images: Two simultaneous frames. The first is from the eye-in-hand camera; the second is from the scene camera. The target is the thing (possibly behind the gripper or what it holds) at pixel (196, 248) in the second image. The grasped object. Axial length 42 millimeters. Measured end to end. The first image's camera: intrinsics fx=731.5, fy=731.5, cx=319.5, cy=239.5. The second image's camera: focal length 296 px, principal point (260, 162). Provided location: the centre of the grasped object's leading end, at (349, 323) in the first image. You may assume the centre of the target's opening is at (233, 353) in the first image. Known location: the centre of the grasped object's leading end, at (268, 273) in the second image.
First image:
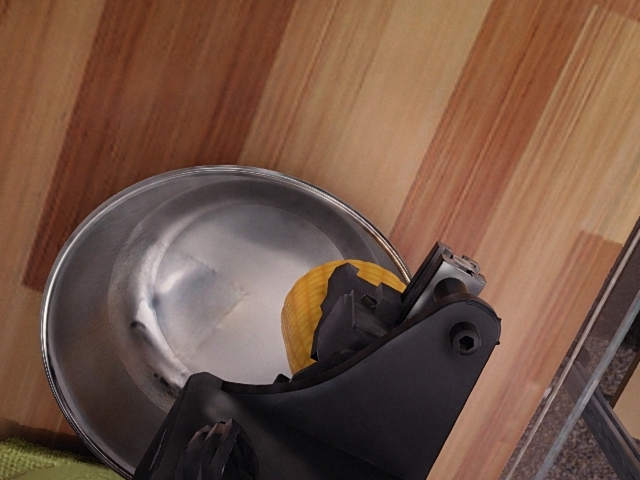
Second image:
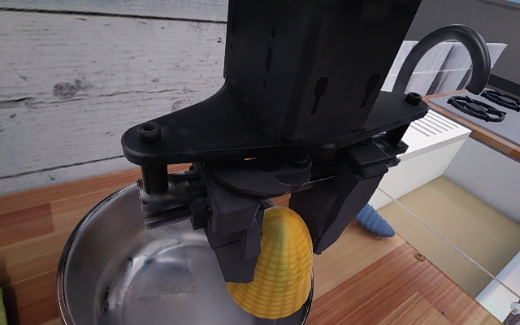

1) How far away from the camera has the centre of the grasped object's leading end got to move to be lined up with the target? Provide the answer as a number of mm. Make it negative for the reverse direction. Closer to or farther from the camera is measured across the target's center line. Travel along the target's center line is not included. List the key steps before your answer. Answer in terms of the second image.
The second image: leading end at (268, 273), target at (196, 248)
The first image: leading end at (349, 323), target at (233, 353)
Let g be the gap along the axis, d the offset away from the second image's camera, and s the offset to the right in the second image
s ≈ 36.0 mm
In the second image it looks -10.3 mm out along the axis: 0.61 g + 0.78 d - 0.15 s = -10.3
In the first image it looks -20.5 mm out along the axis: 0.43 g - 0.56 d - 0.7 s = -20.5
Solving: g = 1.4 mm, d = -7.3 mm
=> 7.3
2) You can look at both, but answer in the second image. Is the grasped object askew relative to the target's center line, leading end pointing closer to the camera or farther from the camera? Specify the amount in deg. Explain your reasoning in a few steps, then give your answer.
If it were straight, the grasped object would be seen about 36° from end-on
It's seen about 31° from end-on
Its back end leans 36 - 31 = 5° closer to the camera, so its leading end points farther from the camera
=> 5° farther
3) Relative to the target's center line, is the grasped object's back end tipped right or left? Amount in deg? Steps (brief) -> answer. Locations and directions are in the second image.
Leading end at (268, 273)
30 mm back along its center line: (279, 234)
If it were straight, that would be at (282, 230)
The difference has a component of 3.1 px left
At about 2.45 px/mm, that's 3.1 / 2.45 = 1.3 mm
Its back end leans asin(1.3 / 30) = 2° that way, so its leading end points right
=> 2° left
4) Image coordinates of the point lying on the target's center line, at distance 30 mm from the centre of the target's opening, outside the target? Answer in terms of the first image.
(214, 400)
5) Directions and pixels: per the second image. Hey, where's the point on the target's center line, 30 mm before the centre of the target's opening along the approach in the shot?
(200, 203)
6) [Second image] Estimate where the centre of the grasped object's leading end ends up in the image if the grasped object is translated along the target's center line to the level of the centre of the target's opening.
(267, 275)
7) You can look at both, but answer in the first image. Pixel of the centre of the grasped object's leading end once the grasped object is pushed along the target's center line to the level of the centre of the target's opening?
(349, 321)
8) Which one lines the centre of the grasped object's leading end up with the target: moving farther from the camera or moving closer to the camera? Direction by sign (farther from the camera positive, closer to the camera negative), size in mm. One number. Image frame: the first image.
18.6
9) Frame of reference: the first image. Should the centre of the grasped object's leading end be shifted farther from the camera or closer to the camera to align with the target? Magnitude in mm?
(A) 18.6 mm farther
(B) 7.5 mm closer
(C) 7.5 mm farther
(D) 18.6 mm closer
A
